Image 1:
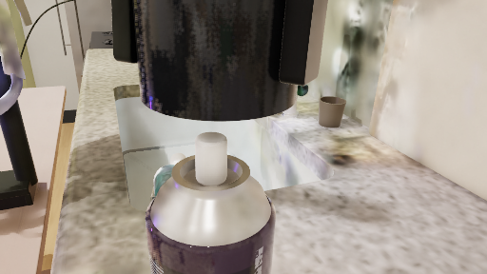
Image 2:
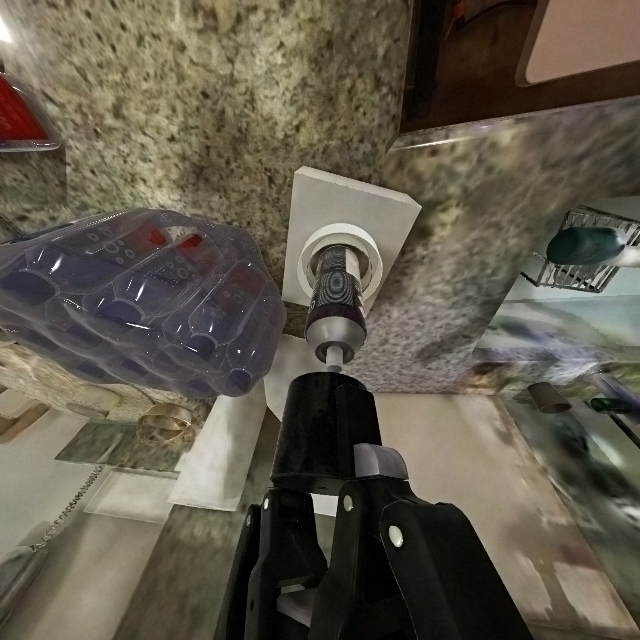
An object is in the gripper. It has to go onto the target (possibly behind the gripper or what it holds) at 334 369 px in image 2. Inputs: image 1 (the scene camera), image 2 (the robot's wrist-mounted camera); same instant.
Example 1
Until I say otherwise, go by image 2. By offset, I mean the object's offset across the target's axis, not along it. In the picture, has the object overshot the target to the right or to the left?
It has overshot to the left.

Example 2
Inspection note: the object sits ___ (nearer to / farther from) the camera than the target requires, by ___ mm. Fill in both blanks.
Farther from, 2.6 mm
